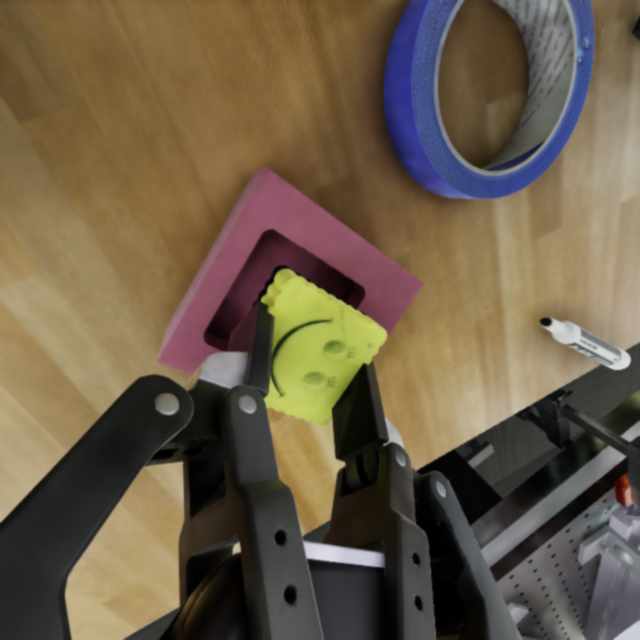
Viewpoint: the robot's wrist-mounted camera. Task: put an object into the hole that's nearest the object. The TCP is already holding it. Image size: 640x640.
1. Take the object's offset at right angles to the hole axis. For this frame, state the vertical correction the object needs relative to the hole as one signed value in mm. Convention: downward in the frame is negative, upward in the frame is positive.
+9.9 mm
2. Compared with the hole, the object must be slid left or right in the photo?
Left
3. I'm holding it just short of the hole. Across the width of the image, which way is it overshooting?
To the right.
